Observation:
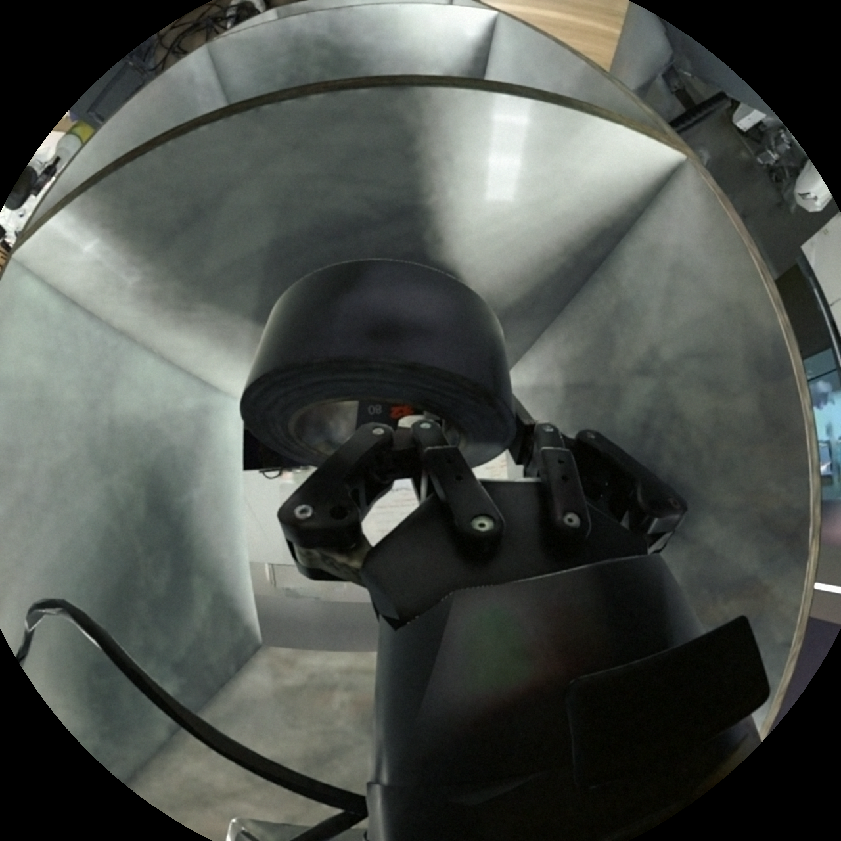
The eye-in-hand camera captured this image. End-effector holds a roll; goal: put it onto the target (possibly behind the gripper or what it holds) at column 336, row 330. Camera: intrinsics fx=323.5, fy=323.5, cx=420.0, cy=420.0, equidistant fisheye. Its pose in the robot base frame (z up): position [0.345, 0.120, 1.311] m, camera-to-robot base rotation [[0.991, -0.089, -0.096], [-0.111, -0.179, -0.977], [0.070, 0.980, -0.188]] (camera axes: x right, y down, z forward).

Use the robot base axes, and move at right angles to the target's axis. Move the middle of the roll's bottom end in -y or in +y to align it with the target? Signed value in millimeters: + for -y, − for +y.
15.7

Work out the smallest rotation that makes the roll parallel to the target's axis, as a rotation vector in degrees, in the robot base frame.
[16, 4, 0]

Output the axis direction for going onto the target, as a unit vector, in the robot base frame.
[0.00, 0.00, -1.00]

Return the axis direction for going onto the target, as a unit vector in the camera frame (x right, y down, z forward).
[-0.07, -0.98, 0.19]

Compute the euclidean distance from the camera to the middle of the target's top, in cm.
21.0 cm

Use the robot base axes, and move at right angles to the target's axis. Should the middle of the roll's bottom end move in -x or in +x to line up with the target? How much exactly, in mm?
-x, 33.3 mm

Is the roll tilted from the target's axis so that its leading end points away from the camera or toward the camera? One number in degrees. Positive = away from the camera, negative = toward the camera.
14

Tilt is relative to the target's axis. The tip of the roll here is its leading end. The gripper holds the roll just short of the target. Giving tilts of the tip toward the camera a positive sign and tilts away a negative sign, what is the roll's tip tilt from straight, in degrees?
-14°

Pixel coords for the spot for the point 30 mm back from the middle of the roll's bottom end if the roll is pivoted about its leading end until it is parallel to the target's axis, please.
(386, 410)

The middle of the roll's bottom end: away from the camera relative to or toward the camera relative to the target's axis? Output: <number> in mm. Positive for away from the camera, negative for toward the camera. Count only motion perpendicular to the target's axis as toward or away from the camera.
-24.5

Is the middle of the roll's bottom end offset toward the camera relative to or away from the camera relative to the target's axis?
toward

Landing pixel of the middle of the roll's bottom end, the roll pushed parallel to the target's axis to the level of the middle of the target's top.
(382, 310)

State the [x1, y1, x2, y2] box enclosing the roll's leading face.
[268, 258, 504, 411]

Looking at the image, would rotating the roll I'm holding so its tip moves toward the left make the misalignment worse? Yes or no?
No

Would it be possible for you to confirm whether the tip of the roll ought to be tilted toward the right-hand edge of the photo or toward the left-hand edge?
It ought to be tilted toward the left-hand edge.

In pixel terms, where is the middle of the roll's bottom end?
(384, 356)

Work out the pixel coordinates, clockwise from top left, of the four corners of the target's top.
(10, 255), (690, 155), (497, 386), (244, 402)

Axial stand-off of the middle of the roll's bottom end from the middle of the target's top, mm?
29.0 mm
